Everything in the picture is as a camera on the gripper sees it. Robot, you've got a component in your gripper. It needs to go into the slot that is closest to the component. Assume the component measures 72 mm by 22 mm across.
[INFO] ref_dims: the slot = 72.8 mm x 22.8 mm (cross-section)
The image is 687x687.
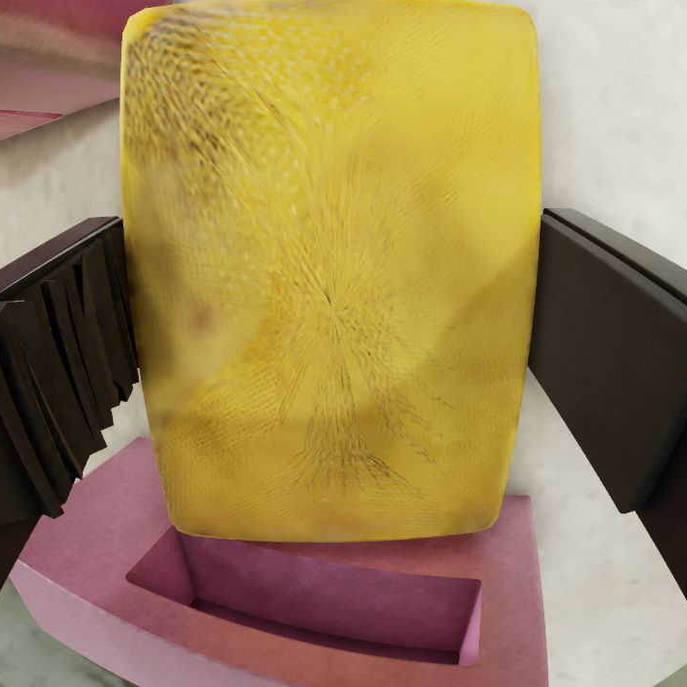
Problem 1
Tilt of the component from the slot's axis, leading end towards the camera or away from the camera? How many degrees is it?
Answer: away, 1°
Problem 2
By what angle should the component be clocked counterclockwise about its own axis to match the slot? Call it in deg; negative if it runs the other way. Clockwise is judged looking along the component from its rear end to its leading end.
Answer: -16
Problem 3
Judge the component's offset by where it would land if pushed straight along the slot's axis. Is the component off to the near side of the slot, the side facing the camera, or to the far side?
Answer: far
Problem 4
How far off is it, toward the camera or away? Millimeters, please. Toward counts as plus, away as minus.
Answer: -20.9 mm
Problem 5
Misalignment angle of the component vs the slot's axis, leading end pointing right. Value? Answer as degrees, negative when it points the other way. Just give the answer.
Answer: 0
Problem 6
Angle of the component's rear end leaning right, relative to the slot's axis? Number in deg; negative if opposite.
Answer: 0
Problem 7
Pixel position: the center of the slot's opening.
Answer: [298, 595]
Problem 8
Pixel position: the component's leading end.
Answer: [334, 512]
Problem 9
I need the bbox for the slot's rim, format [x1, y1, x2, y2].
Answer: [121, 521, 482, 666]
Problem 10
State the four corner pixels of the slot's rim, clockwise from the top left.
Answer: [175, 521], [482, 579], [477, 666], [121, 579]
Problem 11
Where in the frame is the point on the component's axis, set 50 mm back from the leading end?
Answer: [332, 310]
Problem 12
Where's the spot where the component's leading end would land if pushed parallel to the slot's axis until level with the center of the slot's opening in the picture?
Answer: [334, 528]
